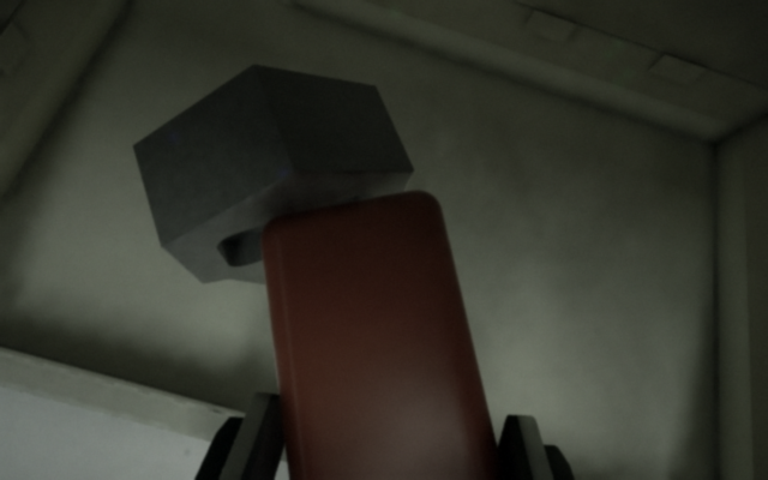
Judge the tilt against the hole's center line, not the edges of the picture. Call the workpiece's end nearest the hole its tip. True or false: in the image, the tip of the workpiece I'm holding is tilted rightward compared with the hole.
True

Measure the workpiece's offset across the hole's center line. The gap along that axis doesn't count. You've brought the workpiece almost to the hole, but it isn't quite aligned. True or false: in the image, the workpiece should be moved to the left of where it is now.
True

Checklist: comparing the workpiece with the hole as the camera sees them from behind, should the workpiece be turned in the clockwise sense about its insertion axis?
Yes

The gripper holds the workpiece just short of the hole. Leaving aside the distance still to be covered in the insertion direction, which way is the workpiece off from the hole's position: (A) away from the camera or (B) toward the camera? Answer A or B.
B

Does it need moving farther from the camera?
Yes.

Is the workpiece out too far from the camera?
No
